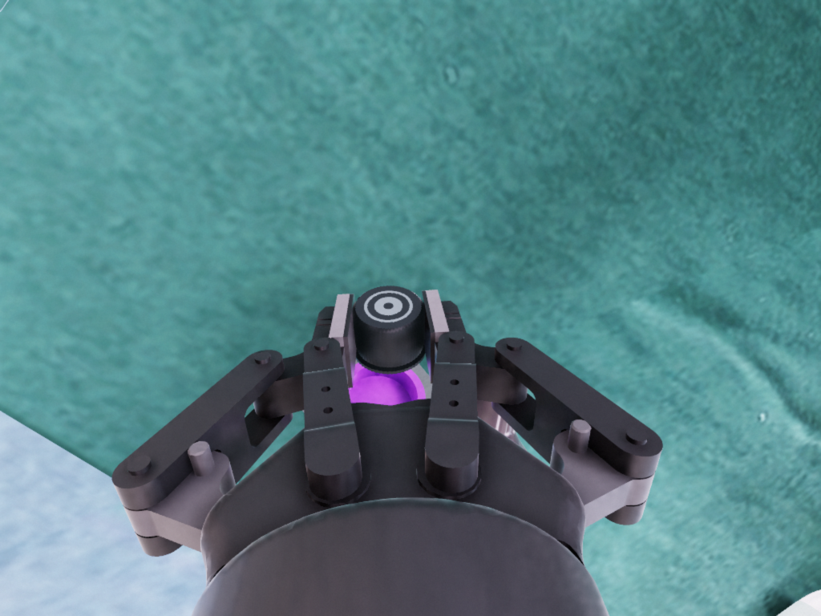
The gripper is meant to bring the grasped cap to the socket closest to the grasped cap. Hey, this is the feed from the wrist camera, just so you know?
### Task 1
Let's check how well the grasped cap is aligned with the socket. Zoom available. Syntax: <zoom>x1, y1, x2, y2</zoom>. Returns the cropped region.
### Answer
<zoom>300, 270, 500, 470</zoom>
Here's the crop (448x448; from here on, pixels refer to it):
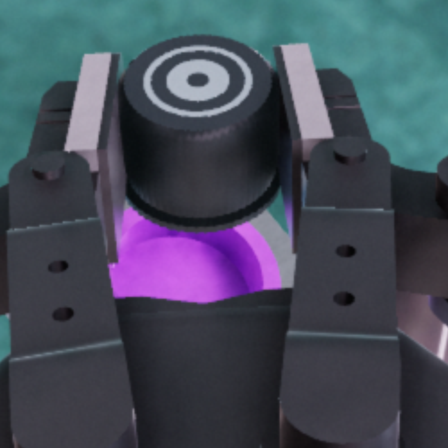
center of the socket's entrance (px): [188, 273]
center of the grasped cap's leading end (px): [201, 169]
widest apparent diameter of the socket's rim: 154 px
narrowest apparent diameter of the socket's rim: 128 px
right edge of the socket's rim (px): [261, 297]
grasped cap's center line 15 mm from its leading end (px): [199, 110]
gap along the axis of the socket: 35.5 mm
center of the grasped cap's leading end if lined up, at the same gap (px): [224, 170]
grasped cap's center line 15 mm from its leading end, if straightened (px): [218, 117]
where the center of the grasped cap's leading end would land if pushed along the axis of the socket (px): [168, 273]
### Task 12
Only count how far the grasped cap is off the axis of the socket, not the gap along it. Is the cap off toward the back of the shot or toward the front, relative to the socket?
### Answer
Toward the front
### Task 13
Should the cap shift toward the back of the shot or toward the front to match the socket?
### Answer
Toward the back
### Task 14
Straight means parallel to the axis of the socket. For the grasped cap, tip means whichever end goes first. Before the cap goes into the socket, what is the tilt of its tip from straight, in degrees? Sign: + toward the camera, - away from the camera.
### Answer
+3°
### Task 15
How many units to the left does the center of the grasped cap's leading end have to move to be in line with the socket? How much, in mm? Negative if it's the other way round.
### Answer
-4.1
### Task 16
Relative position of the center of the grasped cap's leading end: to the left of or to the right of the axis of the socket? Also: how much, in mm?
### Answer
4.1 mm left
